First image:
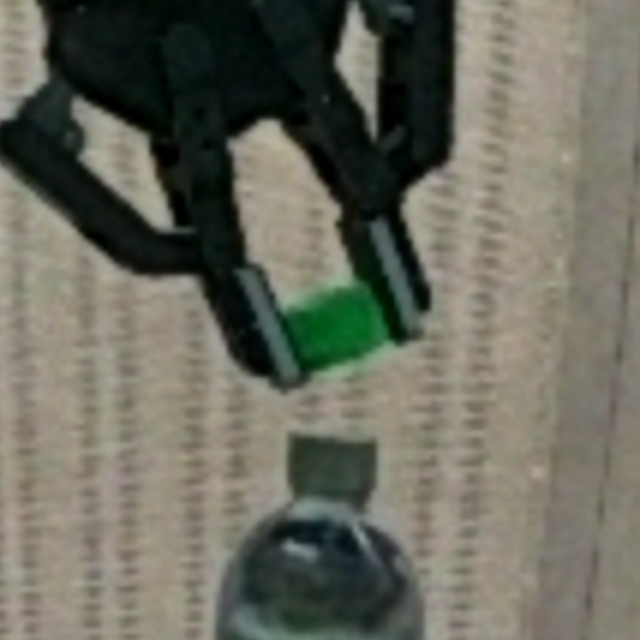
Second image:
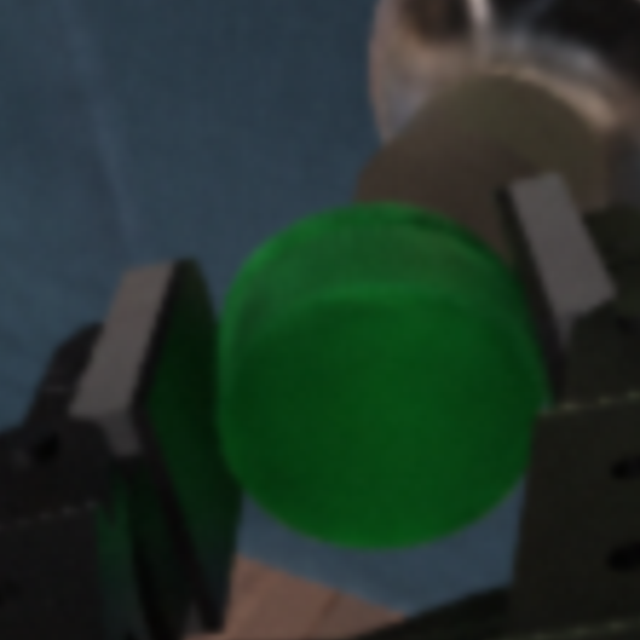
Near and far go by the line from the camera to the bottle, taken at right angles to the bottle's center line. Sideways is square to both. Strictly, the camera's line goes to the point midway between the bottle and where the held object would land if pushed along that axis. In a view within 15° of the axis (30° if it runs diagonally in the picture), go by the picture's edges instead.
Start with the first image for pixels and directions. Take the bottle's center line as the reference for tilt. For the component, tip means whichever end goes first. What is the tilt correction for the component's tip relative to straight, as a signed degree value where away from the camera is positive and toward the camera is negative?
-6°

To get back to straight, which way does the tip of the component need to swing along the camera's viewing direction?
Toward the camera

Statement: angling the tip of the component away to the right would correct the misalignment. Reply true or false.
false

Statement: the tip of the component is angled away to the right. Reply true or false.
true
